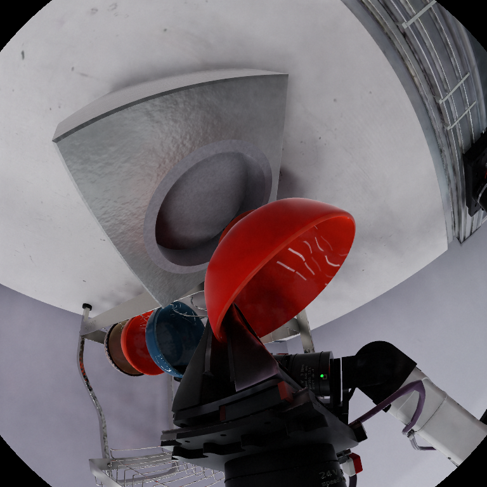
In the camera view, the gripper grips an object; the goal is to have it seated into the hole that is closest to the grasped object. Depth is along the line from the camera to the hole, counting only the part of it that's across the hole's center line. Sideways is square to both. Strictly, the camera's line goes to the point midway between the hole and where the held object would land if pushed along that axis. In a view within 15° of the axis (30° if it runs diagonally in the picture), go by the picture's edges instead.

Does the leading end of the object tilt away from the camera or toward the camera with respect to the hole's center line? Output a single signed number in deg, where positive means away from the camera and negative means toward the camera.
8.0

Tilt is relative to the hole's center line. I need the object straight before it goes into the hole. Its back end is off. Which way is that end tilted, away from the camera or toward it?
Toward the camera.

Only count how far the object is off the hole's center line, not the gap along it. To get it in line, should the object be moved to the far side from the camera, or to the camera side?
To the camera side, 33.7 mm.
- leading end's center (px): (246, 236)
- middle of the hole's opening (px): (217, 215)
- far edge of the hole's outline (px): (242, 237)
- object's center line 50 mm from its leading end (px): (288, 282)
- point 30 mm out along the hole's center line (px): (247, 242)
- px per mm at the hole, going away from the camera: 1.0
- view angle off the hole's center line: 51.3°
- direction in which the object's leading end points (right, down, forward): [-0.54, -0.60, 0.59]
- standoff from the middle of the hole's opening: 7.7 mm
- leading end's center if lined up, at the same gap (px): (224, 221)
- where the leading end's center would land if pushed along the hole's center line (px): (239, 230)
